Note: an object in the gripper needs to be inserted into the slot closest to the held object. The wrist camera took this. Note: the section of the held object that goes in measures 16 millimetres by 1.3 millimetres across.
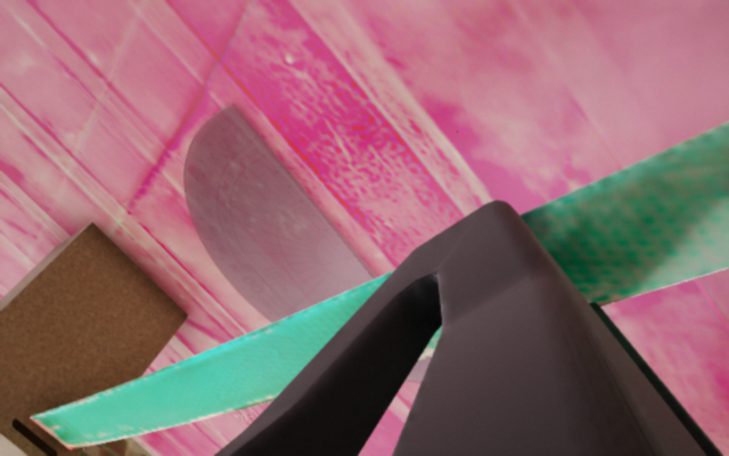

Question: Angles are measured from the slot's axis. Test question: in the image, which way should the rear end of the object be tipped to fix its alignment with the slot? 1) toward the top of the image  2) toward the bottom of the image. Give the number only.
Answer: 2
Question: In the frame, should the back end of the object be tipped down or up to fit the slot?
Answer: down
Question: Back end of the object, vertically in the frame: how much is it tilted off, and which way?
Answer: 4°, up
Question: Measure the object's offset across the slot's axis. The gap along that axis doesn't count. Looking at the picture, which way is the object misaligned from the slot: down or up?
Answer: Up
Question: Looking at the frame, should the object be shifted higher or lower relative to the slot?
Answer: Lower
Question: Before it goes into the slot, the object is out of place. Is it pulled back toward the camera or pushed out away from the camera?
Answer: Pushed out
